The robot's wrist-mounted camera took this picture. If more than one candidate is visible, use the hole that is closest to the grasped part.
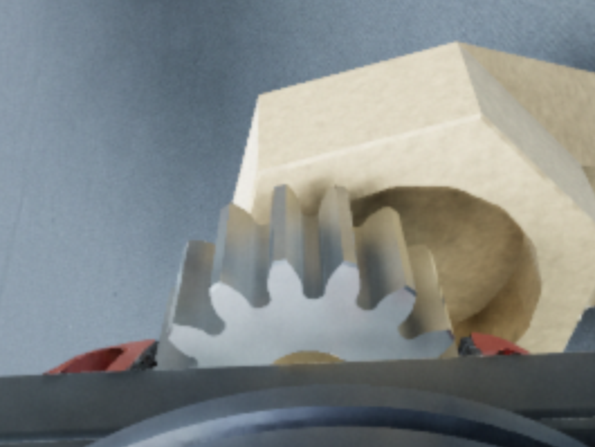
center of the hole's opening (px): (411, 297)
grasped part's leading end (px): (306, 307)
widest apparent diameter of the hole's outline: 260 px
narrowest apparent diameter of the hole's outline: 205 px
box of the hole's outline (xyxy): [281, 185, 541, 392]
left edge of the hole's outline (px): (280, 310)
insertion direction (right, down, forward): [-0.04, -0.60, 0.80]
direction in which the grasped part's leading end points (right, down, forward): [-0.03, -0.48, 0.88]
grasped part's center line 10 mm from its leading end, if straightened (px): (307, 349)
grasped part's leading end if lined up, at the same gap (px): (416, 327)
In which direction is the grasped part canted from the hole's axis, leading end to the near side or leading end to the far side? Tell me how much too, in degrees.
9 degrees to the far side
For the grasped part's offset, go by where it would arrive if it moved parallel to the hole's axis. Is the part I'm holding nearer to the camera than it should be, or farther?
It's nearer than it should be.
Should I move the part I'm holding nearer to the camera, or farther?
I should move it farther.
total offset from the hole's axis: 18.1 mm
